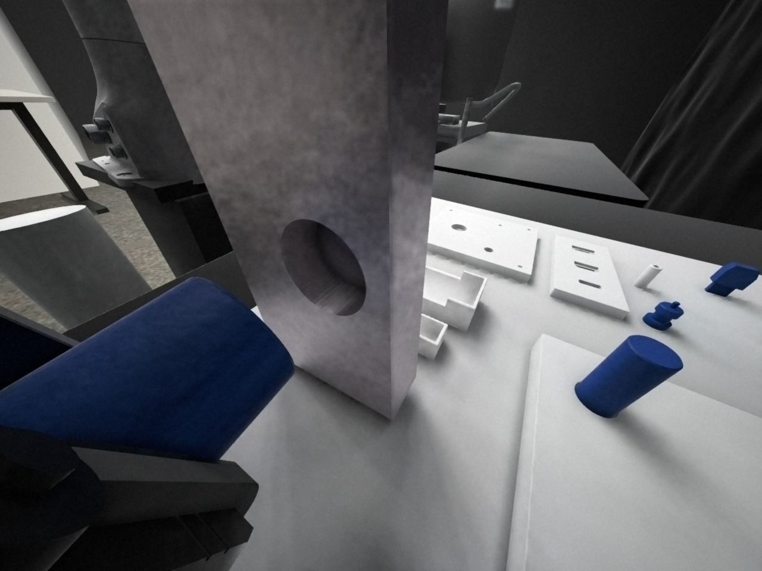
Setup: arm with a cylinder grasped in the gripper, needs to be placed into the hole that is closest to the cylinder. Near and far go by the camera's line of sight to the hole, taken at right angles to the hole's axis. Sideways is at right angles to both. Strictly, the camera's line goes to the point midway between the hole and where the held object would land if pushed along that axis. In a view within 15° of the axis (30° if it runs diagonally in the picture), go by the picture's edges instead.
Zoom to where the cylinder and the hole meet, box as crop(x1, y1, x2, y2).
crop(50, 110, 470, 530)
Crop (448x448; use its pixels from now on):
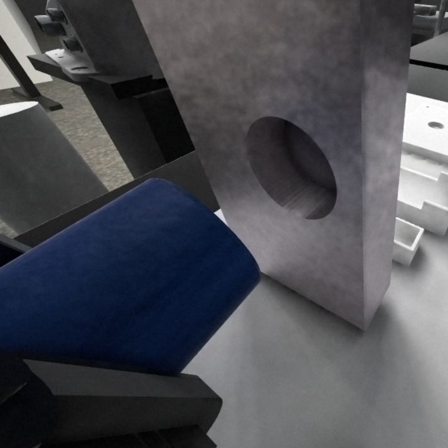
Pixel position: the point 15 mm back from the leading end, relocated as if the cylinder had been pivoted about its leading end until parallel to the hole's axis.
[139, 282]
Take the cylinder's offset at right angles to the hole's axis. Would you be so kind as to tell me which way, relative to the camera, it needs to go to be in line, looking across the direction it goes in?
Toward the camera
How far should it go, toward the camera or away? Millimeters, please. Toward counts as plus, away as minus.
+3.0 mm
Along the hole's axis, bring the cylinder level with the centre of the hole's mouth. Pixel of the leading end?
[285, 178]
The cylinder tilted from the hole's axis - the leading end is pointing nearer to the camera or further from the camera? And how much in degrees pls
5° nearer
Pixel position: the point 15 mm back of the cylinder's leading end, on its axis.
[144, 287]
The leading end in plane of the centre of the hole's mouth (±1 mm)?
no
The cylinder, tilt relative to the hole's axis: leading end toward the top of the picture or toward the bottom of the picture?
up
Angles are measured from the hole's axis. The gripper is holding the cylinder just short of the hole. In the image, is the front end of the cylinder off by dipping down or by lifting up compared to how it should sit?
up
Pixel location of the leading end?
[209, 232]
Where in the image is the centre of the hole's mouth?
[288, 173]
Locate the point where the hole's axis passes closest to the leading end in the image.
[210, 227]
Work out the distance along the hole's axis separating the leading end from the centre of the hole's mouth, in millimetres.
25.7
